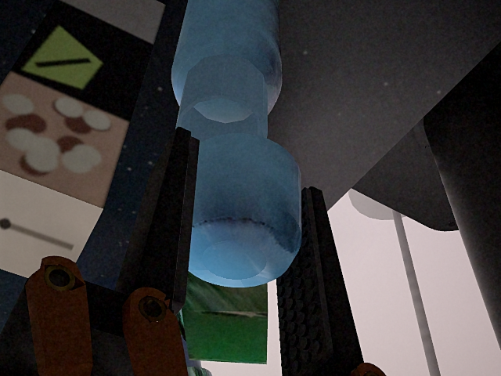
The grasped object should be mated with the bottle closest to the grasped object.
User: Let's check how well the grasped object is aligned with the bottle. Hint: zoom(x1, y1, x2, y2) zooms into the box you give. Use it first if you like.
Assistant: zoom(120, 60, 390, 330)
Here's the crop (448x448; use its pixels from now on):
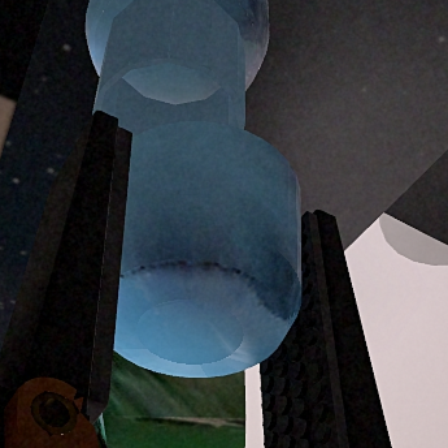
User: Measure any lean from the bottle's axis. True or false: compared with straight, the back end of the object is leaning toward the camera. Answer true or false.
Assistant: false
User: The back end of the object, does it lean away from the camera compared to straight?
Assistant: Yes
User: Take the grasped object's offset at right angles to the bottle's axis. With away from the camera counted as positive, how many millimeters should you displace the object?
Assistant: 2 mm
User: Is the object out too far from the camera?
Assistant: No
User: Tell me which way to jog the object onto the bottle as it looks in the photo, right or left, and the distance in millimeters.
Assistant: Left, 8 millimeters
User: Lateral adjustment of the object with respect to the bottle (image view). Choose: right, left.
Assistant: Left
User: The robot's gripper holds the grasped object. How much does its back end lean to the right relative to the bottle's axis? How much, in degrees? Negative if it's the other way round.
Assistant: -1
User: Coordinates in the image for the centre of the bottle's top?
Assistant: [168, 123]
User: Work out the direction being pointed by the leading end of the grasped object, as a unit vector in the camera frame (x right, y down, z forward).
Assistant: [0.04, -0.72, 0.69]
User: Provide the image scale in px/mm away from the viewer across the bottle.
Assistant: 3.8
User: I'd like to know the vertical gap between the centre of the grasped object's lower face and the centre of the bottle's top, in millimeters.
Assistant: 26
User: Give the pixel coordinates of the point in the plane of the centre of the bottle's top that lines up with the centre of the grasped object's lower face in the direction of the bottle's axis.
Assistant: [204, 117]
